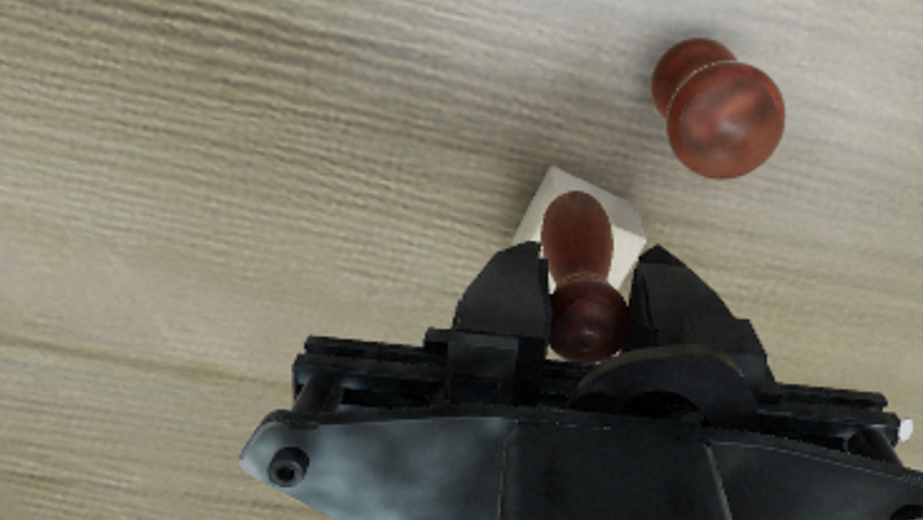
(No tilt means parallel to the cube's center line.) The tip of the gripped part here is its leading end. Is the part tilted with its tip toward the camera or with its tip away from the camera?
It's tilted 3° with its tip away from the camera.
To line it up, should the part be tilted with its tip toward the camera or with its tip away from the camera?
Tilt it 3° with its tip toward the camera.
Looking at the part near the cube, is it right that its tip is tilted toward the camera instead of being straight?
No
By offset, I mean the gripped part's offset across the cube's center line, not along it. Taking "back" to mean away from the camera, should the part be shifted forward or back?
back
